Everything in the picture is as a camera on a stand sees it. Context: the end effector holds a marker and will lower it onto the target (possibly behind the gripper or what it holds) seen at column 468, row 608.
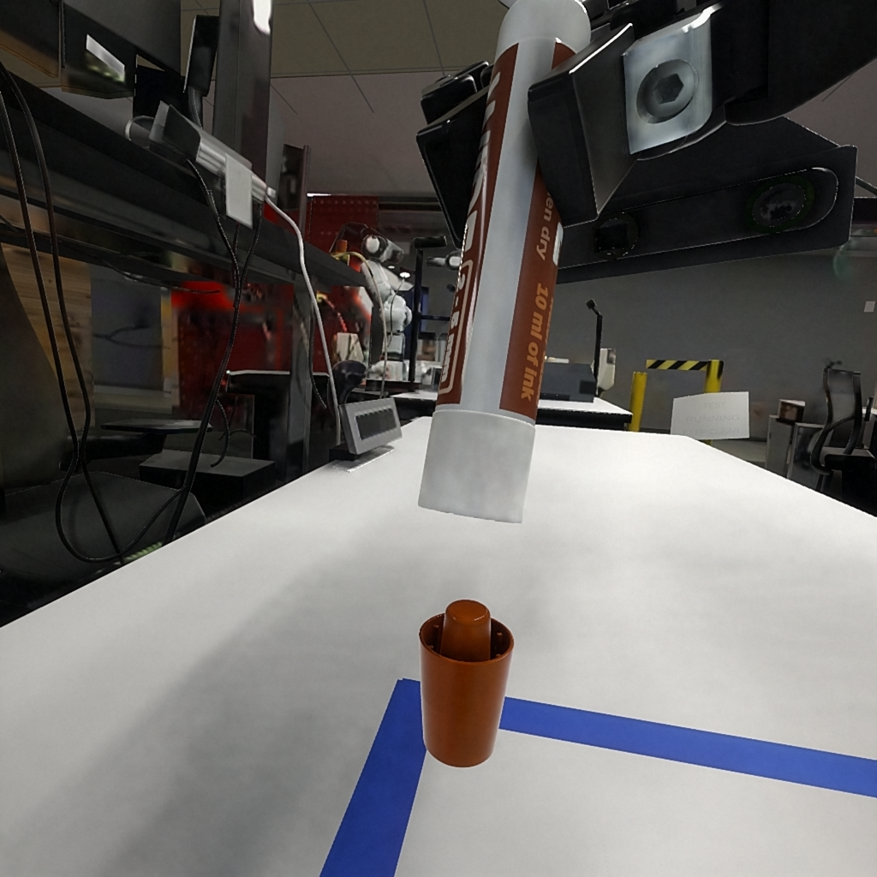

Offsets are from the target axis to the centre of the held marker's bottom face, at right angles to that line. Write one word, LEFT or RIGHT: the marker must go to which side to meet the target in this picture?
RIGHT

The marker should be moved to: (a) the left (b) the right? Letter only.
b

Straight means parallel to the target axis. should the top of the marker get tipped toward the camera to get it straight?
yes

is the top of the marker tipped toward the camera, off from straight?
no

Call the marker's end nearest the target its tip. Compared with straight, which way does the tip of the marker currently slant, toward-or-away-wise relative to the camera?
Toward the camera

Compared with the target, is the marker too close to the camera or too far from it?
Too close

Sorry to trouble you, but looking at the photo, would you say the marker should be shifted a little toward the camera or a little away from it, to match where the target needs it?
away

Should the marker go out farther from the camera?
Yes

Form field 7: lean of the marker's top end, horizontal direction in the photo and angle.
Right, 5°

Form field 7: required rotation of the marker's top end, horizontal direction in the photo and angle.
Left, 5°

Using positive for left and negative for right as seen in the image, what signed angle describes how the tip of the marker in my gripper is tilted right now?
5°
